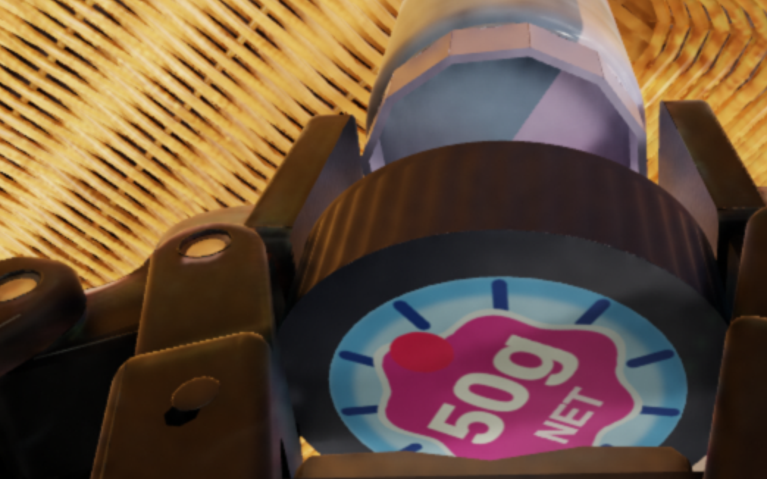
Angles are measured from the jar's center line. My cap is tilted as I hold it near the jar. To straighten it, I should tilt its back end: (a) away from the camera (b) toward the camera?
b
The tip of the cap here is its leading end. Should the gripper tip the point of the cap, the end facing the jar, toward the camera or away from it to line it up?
Away from it
